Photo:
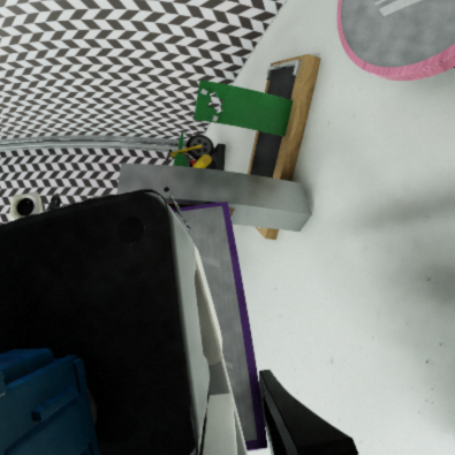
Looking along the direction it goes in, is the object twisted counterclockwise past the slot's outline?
Yes.
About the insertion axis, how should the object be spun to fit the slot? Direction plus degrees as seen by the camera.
CW 18°
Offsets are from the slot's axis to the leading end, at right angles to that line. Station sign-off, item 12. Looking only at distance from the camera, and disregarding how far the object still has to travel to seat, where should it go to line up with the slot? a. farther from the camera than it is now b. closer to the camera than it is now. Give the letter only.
a
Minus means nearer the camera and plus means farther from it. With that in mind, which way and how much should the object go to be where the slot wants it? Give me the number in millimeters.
+2.2 mm
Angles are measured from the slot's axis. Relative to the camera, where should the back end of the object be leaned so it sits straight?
Away from the camera
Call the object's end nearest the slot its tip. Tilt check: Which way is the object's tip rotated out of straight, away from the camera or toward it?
The tip is rotated 6° away from the camera.
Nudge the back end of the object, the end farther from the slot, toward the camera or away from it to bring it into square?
Away from it
